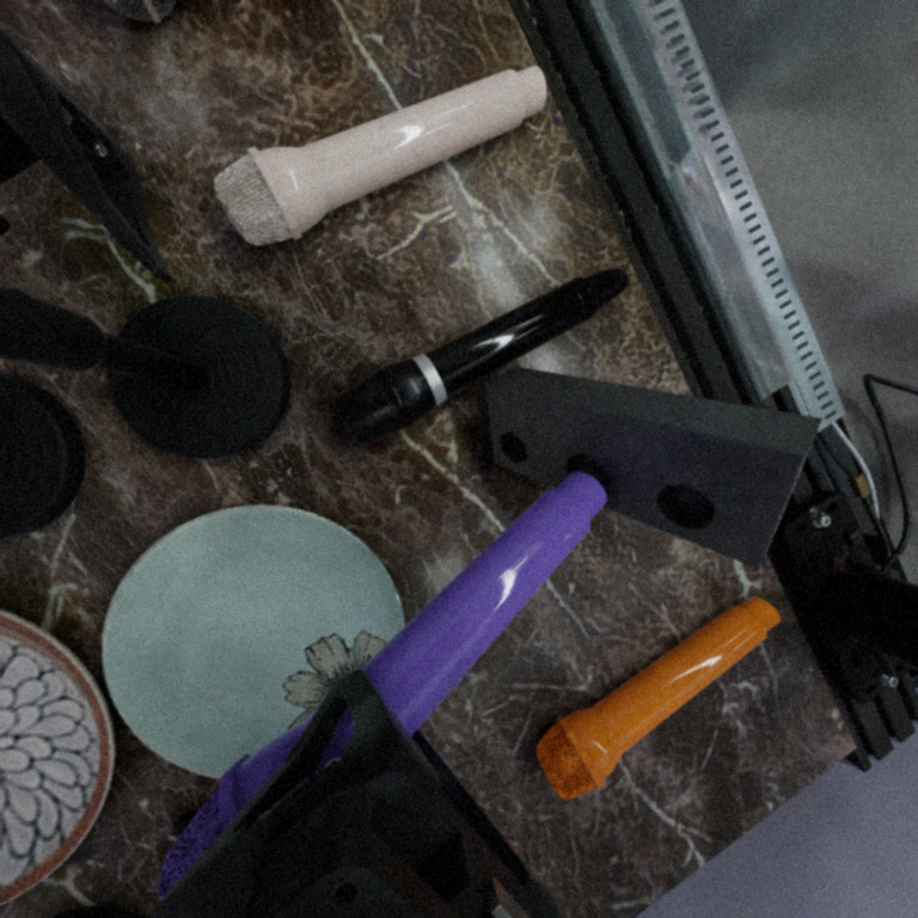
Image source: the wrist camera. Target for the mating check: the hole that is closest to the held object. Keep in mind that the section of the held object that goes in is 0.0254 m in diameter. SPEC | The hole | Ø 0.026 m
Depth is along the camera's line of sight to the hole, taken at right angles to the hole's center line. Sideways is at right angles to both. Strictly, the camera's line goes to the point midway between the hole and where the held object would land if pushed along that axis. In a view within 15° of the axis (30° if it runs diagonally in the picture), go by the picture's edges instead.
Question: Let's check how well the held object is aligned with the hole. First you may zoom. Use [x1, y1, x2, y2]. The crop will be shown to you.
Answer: [510, 370, 680, 540]
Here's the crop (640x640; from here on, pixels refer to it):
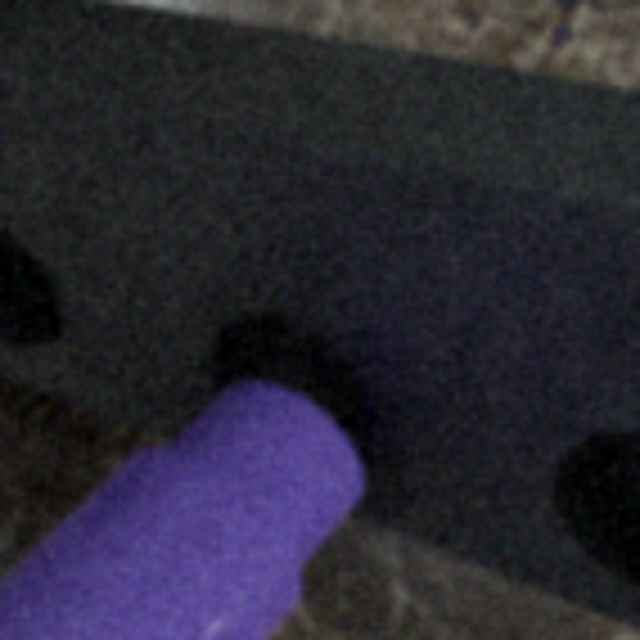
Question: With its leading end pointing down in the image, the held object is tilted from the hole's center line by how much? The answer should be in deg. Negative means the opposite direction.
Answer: -1
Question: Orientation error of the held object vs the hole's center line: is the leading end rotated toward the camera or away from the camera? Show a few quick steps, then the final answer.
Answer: Leading end at (293, 442)
30 mm back along its center line: (170, 571)
If it were straight, that would be at (183, 552)
The difference has a component of 25.9 px away from the camera
At about 4.29 px/mm, that's 25.9 / 4.29 = 6.0 mm
Its rear end leans asin(6.0 / 30) = 12° that way, so its leading end points toward the camera
=> Toward
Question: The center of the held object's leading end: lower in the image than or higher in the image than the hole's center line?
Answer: Lower
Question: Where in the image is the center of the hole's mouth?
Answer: (282, 385)
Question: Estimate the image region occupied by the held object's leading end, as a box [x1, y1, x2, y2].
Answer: [223, 376, 368, 506]
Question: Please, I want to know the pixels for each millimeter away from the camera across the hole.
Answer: 4.6
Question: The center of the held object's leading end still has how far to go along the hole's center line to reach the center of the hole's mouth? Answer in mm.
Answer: 8.0 mm
